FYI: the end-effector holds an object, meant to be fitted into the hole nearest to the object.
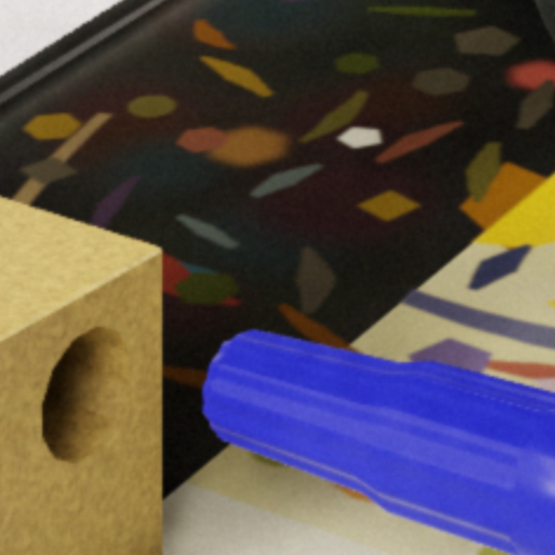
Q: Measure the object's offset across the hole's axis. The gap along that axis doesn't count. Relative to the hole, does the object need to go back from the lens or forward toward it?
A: Forward toward the lens, 5.3 mm.

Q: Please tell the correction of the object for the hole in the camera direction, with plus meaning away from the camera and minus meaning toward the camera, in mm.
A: -5.3 mm

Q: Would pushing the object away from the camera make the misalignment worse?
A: Yes

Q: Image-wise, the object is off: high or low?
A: High

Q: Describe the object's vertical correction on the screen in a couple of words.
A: Move it down

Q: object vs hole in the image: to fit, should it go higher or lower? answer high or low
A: low

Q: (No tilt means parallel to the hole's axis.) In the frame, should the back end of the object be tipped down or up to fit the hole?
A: down

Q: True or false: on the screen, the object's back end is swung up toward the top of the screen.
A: True

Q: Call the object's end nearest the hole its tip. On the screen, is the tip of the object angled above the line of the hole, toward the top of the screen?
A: No
